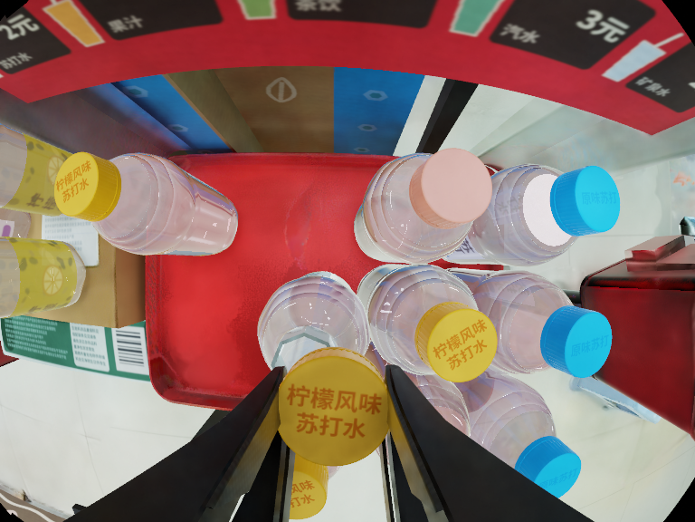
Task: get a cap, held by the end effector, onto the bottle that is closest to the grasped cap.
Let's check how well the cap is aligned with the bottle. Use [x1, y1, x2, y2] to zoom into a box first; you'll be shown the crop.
[230, 290, 460, 520]
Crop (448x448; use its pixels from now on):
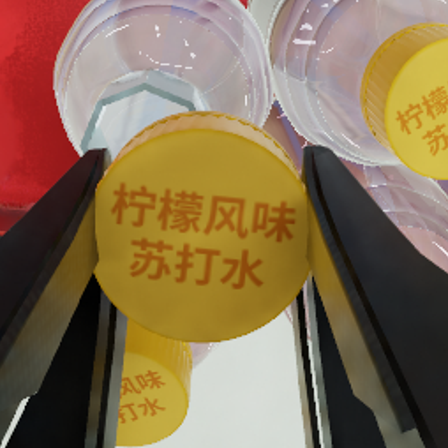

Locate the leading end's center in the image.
(203, 209)

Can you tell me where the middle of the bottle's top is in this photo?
(146, 147)

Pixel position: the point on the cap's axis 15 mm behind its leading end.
(201, 234)

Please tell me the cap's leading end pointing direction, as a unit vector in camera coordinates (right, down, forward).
[-0.02, 0.16, 0.99]

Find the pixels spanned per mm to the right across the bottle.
5.2

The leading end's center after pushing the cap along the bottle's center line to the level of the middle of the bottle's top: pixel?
(203, 155)

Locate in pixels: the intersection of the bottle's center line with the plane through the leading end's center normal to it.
(131, 200)

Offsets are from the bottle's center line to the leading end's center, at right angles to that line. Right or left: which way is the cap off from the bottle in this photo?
It's off to the right.

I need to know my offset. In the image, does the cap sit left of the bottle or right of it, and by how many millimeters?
Right of it, 11 mm

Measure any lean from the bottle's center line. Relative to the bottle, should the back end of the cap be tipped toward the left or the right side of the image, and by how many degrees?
Toward the right side, 2.4 degrees

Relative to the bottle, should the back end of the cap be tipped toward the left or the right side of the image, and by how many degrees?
Toward the right side, 2.4 degrees

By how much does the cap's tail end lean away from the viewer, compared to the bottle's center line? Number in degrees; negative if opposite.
-9.2
